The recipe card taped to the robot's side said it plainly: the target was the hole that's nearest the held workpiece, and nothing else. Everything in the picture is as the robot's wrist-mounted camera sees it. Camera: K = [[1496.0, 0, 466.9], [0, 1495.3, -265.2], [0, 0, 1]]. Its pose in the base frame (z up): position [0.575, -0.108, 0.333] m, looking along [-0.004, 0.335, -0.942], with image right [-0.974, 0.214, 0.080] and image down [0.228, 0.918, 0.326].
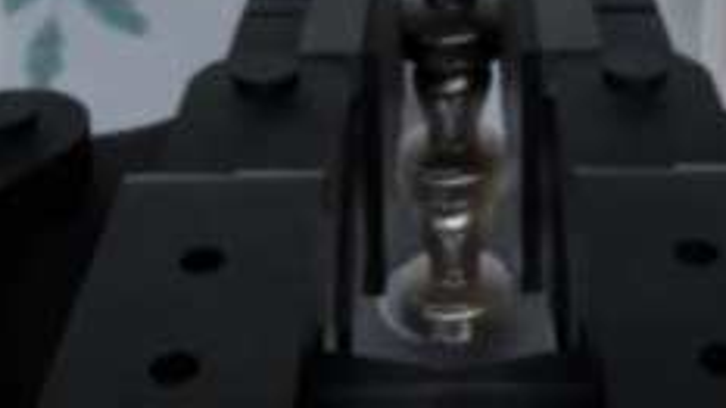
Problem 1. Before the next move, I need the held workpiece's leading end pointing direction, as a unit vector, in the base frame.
[0.21, 0.97, 0.09]

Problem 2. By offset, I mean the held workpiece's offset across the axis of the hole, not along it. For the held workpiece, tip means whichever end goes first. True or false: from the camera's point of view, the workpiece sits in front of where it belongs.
True

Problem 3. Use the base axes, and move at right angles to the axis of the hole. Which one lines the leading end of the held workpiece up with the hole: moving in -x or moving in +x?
+x

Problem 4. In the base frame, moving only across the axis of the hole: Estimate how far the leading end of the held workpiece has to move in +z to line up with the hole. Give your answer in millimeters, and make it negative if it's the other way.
-5.3

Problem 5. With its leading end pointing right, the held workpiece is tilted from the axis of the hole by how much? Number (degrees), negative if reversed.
0

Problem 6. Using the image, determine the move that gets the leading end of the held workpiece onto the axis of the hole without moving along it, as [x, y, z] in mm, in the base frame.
[1.2, -0.2, -5.3]

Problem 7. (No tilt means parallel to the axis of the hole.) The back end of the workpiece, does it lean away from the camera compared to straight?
Yes
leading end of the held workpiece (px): (455, 317)
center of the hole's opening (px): (441, 298)
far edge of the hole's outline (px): (441, 261)
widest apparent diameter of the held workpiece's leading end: 110 px
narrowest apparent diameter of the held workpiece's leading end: 68 px
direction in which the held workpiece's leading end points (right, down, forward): [0.01, 0.97, 0.24]
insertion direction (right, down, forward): [0.01, 0.94, 0.33]
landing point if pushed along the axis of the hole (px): (455, 331)
